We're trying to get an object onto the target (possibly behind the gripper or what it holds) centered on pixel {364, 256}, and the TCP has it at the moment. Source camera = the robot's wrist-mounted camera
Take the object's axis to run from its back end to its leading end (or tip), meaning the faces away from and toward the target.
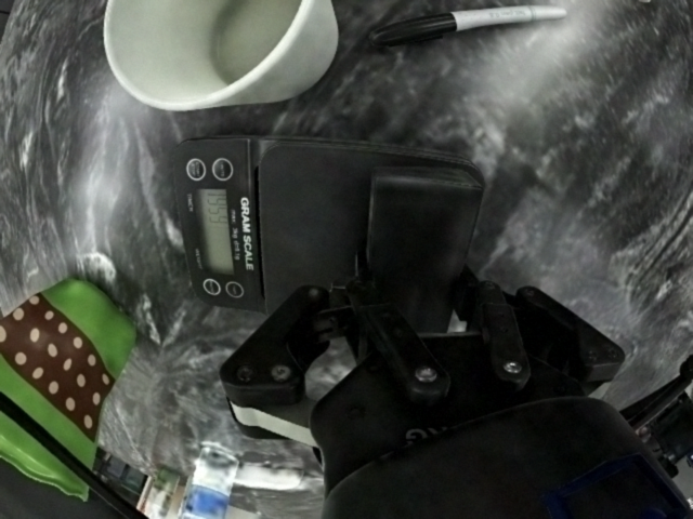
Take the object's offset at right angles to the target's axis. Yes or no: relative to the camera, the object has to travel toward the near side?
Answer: Yes
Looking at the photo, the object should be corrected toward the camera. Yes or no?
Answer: Yes
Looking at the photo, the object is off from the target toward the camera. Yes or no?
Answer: No
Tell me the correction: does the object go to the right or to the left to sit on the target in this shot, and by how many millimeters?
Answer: To the left, 23 millimeters
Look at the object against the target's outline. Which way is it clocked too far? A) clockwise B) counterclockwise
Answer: B
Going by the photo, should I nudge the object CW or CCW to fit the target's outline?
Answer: Nudge it 2° CW.
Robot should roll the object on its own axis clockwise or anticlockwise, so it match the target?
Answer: clockwise
